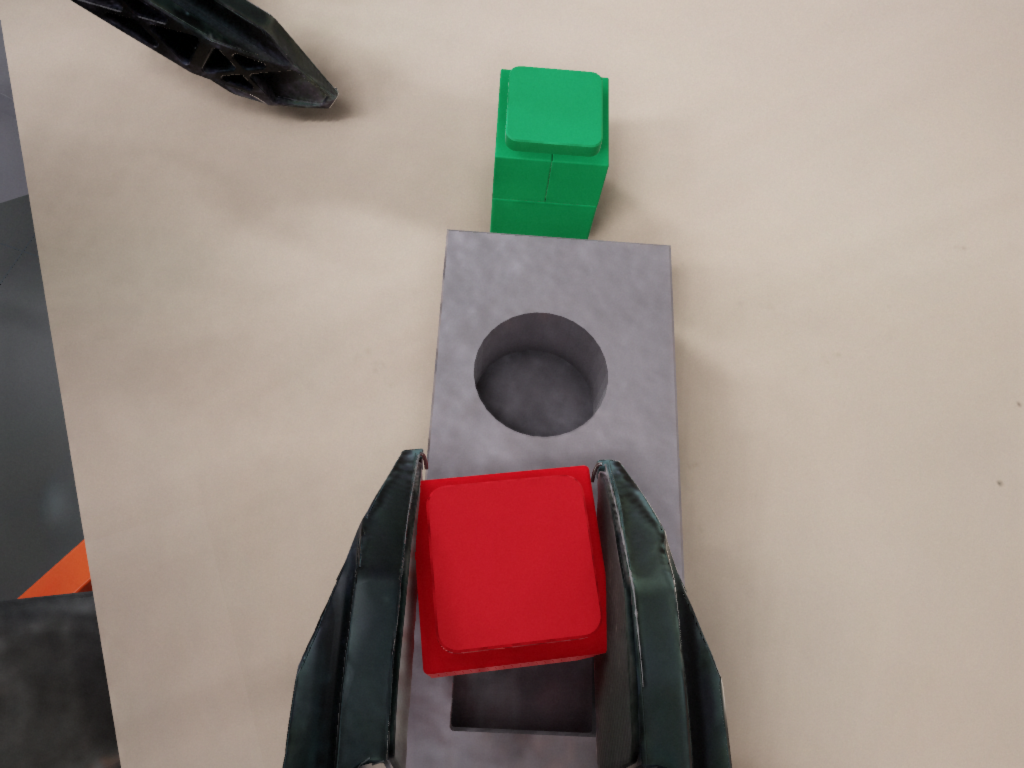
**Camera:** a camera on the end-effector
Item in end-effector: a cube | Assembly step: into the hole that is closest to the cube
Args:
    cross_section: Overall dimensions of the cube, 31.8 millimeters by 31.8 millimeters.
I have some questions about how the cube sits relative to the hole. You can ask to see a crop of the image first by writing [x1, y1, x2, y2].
[270, 368, 670, 768]
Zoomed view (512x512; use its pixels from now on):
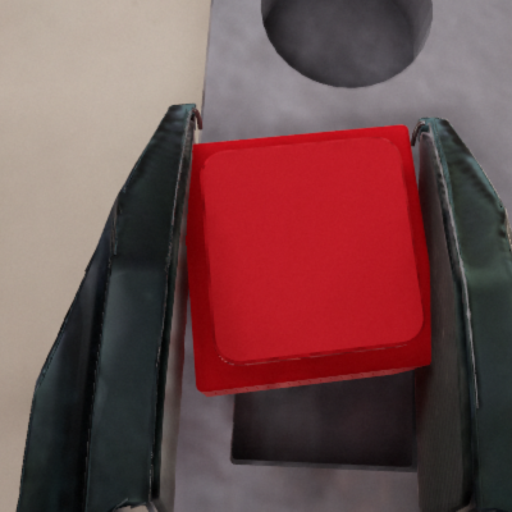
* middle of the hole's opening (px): (336, 359)
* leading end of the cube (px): (291, 285)
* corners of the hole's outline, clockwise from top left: (243, 253), (434, 264), (435, 473), (229, 464)
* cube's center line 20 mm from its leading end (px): (299, 268)
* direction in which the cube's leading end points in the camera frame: [-0.07, 0.37, 0.93]
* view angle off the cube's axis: 7°

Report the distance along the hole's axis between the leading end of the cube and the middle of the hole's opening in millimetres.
Can't tell exactly from nearly end-on: probably 0 to 15 mm. A side view would help.
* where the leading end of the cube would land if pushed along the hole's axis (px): (290, 289)

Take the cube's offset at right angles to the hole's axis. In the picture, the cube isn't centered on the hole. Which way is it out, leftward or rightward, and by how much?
Leftward, 7.8 mm

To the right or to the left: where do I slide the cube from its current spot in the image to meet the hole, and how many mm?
To the right, 7.8 mm

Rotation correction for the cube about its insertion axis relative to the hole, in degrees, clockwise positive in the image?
+9

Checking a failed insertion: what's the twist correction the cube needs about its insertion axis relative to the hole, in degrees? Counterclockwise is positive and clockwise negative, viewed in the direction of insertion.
-9°

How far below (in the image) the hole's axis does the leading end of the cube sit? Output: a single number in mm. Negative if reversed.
-11.6

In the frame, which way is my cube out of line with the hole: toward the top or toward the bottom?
top

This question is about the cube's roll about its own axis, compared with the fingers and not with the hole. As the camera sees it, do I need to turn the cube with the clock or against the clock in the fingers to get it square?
with
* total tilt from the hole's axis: 1°
